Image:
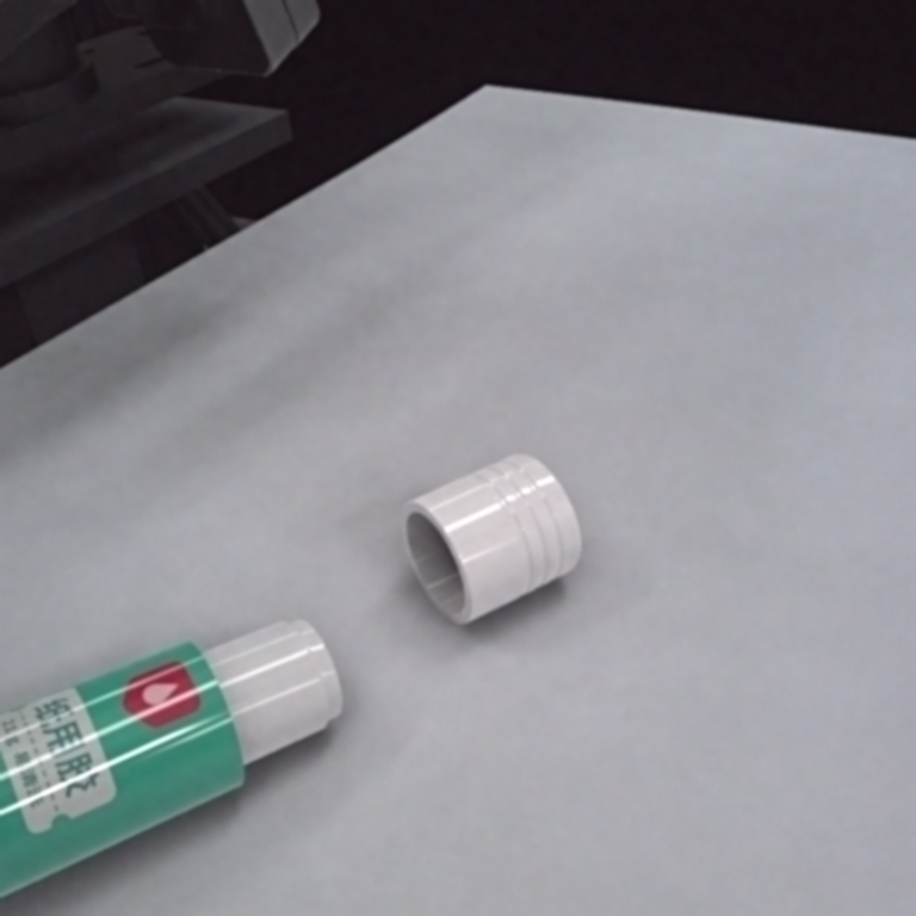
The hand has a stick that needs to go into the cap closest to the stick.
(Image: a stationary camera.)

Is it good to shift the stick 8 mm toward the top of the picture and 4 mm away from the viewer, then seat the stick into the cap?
No. Tilt the stick's tail end 3.3 degrees toward the bottom of the picture and 5.1 degrees away from the viewer, pivoting on its leading end. Then make that move, and slide it straight in.
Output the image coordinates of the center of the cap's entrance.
(434, 563)
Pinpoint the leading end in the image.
(318, 667)
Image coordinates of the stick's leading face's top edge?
(299, 620)
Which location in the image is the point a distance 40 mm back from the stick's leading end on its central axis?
(85, 767)
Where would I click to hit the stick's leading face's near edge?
(333, 662)
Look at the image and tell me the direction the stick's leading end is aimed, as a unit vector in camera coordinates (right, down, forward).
[0.83, -0.28, 0.47]
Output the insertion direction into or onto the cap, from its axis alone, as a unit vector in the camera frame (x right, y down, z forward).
[0.84, -0.36, 0.40]
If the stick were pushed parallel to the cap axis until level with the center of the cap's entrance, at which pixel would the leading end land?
(460, 597)
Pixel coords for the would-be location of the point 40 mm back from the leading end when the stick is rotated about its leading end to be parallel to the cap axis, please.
(89, 781)
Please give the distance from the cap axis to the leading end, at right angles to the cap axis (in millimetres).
9 mm
